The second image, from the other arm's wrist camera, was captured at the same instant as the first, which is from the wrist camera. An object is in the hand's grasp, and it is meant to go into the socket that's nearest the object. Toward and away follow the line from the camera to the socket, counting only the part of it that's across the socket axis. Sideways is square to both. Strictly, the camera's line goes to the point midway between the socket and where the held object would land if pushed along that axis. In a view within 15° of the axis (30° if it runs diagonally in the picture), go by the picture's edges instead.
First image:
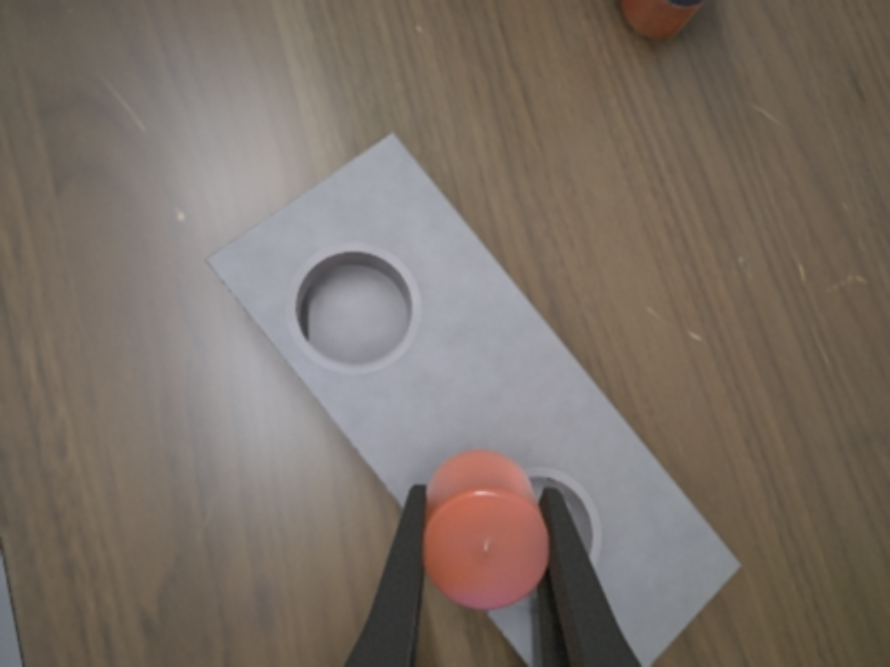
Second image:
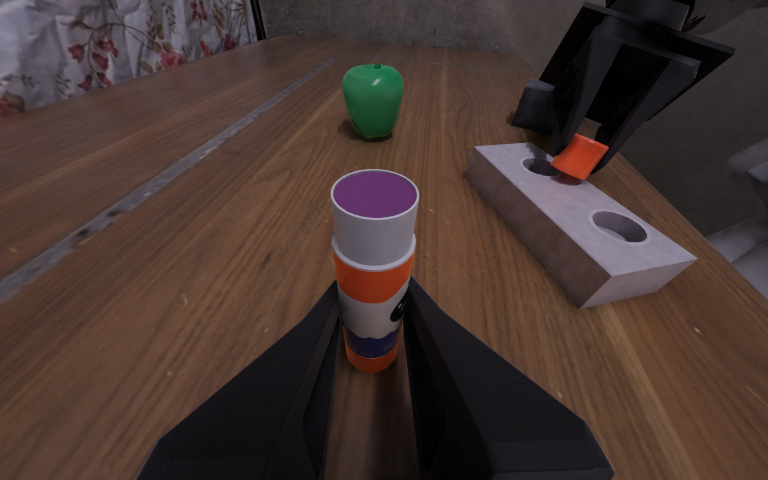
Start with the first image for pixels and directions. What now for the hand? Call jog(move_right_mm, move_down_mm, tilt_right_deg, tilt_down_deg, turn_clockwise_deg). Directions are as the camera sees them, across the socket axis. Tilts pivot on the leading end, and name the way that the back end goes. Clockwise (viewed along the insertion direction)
jog(17.0, 9.7, 10, -14, 0)
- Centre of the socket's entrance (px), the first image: (538, 535)
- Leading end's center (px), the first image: (479, 502)
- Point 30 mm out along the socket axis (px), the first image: (586, 565)
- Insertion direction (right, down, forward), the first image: [-0.17, 0.15, 0.97]
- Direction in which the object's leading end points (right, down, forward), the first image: [0.01, -0.09, 1.00]
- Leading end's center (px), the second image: (567, 171)
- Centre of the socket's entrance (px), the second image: (541, 166)
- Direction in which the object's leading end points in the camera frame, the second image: [-0.31, 0.77, 0.55]
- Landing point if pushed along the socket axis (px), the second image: (563, 177)
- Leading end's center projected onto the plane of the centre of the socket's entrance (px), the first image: (474, 499)
